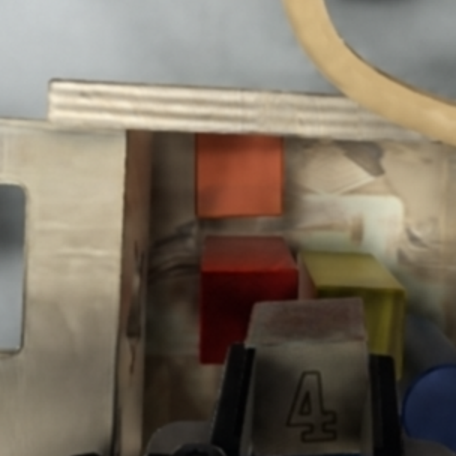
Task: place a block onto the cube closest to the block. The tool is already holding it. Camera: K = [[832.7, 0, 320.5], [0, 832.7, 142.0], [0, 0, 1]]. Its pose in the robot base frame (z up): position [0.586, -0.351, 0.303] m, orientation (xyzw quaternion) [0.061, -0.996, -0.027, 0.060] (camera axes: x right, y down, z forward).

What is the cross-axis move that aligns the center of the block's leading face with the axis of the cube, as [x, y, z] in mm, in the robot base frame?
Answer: [16.5, -2.0, 0.0]

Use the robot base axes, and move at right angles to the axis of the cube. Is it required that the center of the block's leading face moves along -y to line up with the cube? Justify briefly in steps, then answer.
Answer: Move right ≈ -14.8 mm, along [-0.94, -0.34, 0.00]
Move to the far side ≈ -7.5 mm, along [-0.34, 0.94, 0.00]
y: -14.8 × -0.34 + -7.5 × 0.94 = -2.0 mm
Answer: Yes

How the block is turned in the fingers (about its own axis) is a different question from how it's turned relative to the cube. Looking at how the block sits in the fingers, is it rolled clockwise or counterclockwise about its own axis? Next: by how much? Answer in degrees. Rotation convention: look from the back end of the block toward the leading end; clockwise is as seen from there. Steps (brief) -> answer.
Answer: Across its leading end, its midline runs from (257, 353) to (365, 347)
Square in the fingers, that would run from (257, 346) to (364, 354)
So it's rolled about 8° counterclockwise
Answer: 8° counterclockwise

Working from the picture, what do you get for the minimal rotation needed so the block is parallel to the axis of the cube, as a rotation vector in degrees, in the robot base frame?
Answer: [8, -6, 0]

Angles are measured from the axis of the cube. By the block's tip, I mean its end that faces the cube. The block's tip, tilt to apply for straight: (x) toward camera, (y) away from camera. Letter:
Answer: y

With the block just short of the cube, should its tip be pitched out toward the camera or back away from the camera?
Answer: Back away from the camera

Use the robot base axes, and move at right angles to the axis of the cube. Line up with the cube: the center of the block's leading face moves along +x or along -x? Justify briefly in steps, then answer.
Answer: Move right ≈ -14.8 mm, along [-0.94, -0.34, 0.00]
Move to the far side ≈ -7.5 mm, along [-0.34, 0.94, 0.00]
x: -14.8 × -0.94 + -7.5 × -0.34 = 16.5 mm
Answer: +x

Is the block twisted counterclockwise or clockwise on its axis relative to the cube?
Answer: Counterclockwise

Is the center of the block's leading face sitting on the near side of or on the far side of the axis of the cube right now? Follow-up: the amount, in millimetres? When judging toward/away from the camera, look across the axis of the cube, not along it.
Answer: 7.5 mm to the far side

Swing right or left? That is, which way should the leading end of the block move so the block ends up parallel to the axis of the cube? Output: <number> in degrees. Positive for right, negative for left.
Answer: -8
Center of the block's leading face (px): (311, 350)
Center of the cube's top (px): (249, 317)
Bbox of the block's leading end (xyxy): [253, 295, 367, 403]
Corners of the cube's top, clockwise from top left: (200, 268), (299, 268), (297, 365), (198, 366)
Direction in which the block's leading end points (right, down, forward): [0.00, -0.18, 0.98]
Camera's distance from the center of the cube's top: 24.9 cm
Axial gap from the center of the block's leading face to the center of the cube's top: 19.9 mm
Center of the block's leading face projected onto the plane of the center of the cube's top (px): (304, 329)
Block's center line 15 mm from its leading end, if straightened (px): (317, 368)
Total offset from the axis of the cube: 16.6 mm
